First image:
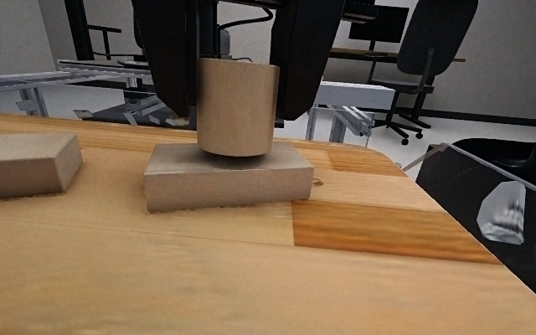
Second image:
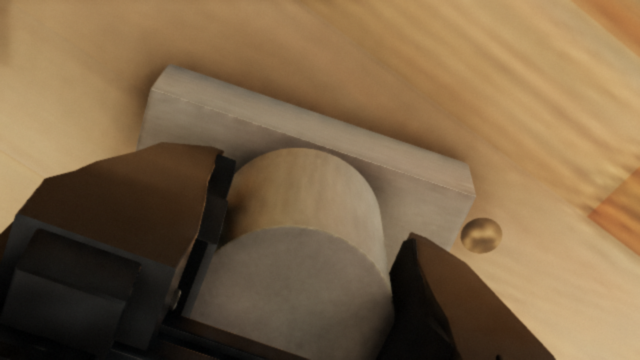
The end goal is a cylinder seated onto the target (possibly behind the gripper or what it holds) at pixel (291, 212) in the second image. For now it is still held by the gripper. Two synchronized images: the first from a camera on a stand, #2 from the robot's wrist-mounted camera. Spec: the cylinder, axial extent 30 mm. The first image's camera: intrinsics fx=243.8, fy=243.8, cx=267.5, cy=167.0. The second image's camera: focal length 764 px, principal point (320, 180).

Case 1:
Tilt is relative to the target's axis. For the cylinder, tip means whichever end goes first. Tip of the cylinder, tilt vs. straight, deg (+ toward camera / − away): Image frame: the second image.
-3°
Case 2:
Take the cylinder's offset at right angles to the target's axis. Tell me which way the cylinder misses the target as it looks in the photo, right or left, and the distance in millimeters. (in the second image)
Right, 1.6 millimeters
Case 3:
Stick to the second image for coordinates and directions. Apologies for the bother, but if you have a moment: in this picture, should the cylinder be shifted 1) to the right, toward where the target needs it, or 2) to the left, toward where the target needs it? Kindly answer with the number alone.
2
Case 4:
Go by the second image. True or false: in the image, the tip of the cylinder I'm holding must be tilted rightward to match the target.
True
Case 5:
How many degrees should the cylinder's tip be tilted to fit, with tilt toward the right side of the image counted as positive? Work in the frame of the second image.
2°
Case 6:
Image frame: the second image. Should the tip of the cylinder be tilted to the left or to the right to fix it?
The tip should be tilted to the right.
